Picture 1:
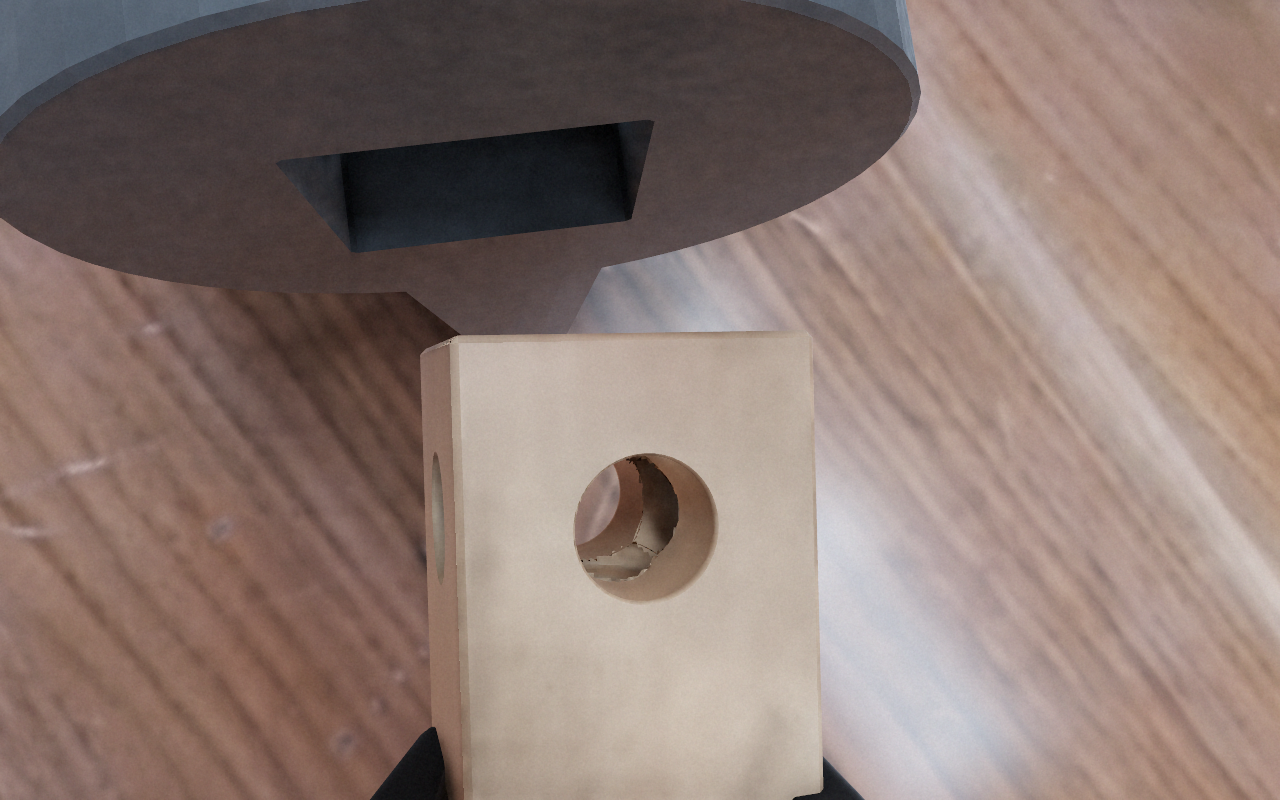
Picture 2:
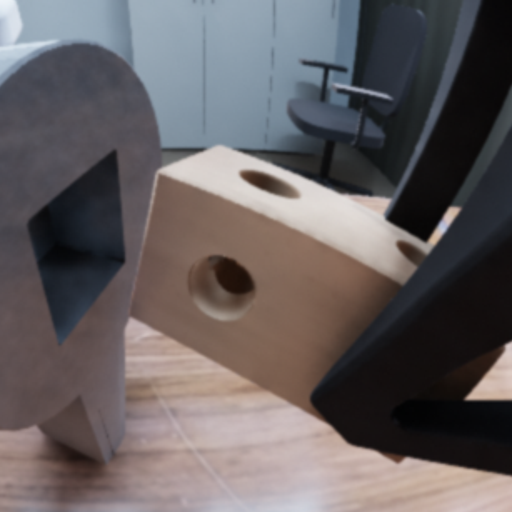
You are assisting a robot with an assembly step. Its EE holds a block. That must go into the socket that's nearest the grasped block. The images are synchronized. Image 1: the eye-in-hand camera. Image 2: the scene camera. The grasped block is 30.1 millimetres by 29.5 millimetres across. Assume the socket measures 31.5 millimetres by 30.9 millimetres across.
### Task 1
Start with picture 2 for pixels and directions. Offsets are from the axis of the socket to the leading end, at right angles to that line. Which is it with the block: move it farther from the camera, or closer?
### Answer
Move it closer to the camera, 4 mm.

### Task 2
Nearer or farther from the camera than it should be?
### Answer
farther

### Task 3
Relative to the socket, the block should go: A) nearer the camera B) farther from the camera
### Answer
A

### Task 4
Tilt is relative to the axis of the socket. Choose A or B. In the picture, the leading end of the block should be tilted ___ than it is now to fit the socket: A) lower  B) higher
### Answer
A

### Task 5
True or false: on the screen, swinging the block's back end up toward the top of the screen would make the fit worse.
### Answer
False

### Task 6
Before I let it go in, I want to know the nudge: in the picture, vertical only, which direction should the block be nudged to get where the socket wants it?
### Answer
Down

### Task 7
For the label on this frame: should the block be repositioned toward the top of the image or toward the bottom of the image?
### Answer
Bottom

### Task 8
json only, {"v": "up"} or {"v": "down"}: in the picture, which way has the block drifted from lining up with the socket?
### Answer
{"v": "up"}
